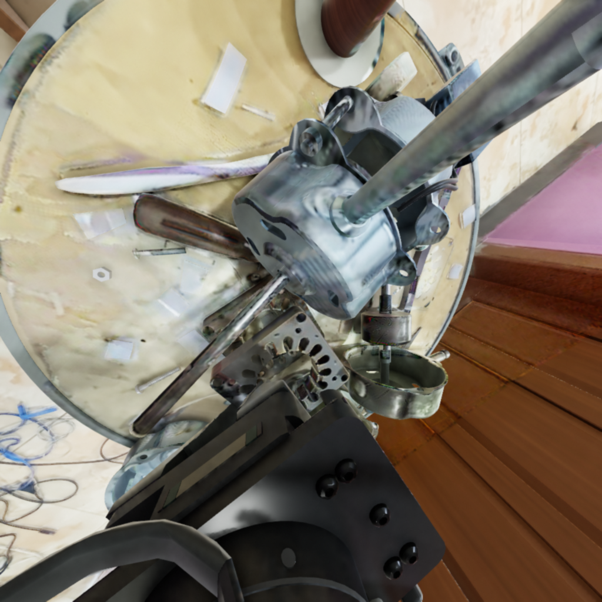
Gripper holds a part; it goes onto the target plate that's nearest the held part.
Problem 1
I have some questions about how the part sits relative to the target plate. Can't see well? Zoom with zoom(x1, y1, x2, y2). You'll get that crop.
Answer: zoom(170, 240, 380, 450)
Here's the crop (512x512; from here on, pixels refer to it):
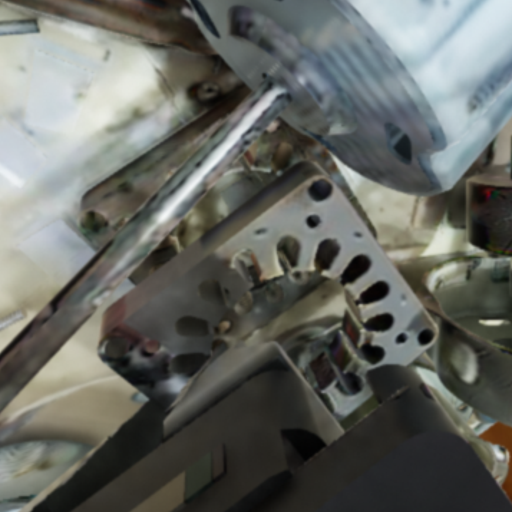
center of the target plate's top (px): (245, 232)
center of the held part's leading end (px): (278, 316)
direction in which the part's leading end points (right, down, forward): [-0.32, -0.29, 0.90]
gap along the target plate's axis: 21.2 mm
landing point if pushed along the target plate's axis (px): (261, 277)
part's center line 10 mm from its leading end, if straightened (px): (287, 338)

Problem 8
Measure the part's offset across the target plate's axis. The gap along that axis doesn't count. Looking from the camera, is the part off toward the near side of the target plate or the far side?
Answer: Far side

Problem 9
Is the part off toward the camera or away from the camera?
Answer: away from the camera

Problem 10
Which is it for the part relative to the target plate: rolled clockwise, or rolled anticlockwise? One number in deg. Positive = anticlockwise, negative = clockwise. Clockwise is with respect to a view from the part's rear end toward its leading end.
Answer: 2.8

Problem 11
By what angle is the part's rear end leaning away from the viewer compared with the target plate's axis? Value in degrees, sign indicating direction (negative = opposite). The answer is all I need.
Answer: -3.8

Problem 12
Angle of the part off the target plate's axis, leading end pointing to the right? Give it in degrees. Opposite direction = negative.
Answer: 0.2
